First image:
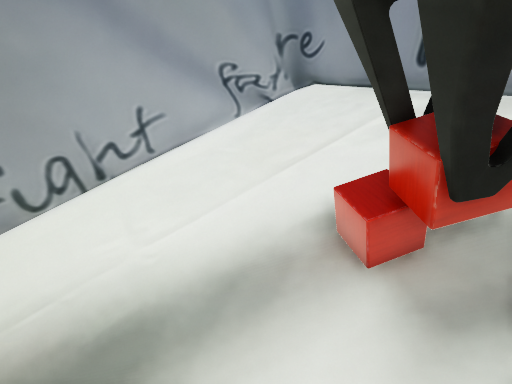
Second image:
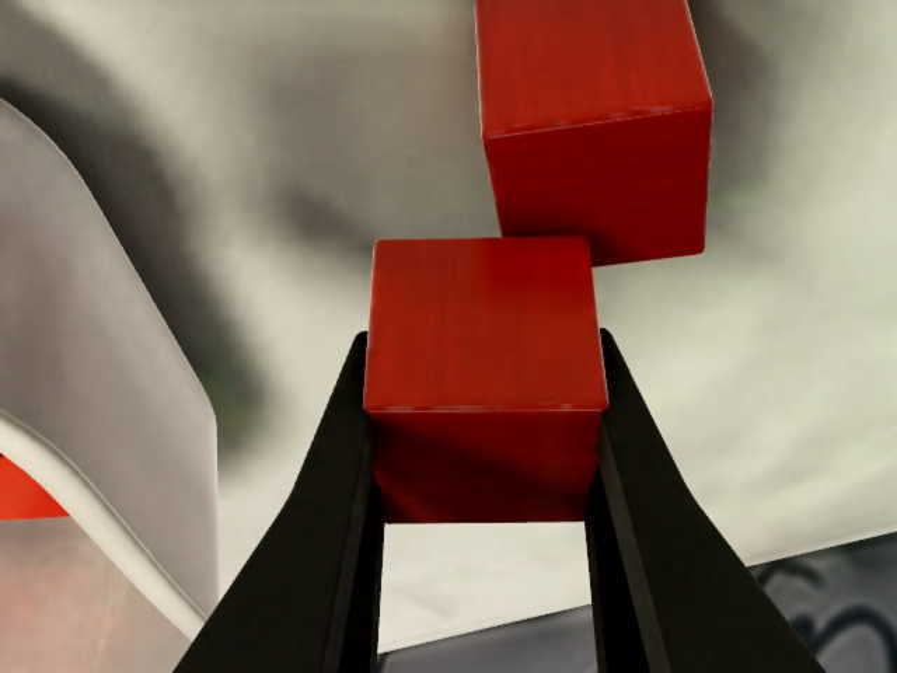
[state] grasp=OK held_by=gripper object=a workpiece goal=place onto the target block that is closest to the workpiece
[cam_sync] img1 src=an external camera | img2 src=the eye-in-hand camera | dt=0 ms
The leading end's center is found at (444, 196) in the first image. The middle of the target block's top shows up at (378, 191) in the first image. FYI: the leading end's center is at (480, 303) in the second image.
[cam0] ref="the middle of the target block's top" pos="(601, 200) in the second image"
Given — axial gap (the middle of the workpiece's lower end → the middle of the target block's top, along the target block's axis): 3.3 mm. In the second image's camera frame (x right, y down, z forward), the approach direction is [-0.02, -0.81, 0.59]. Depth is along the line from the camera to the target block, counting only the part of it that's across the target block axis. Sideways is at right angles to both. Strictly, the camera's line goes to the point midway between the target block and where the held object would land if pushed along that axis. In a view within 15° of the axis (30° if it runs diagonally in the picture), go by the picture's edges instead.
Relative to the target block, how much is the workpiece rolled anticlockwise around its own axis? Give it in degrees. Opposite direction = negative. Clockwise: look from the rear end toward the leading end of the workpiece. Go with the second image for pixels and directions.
-9
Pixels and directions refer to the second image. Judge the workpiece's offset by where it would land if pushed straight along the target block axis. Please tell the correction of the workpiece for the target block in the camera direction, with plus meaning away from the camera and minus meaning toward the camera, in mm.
-17.1 mm
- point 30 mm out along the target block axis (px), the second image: (628, 372)
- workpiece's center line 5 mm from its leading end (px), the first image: (446, 186)
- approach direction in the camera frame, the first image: [0.22, 0.81, 0.54]
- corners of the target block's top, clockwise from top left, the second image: (479, 134), (716, 100), (706, 257), (508, 281)
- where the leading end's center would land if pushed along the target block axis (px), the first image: (443, 202)
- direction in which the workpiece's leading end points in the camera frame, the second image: [0.00, -0.78, 0.63]
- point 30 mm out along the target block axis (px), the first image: (379, 132)
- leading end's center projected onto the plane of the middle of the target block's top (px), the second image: (479, 287)
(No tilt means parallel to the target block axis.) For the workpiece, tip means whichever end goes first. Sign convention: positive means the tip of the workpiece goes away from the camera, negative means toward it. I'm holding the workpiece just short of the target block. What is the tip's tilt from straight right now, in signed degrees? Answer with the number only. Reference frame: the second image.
3
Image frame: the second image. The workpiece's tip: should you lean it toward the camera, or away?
toward
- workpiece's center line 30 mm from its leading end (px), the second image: (484, 466)
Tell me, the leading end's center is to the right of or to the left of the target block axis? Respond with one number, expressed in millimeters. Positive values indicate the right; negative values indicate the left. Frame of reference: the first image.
25.8
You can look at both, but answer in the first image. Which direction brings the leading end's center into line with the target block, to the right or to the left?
left
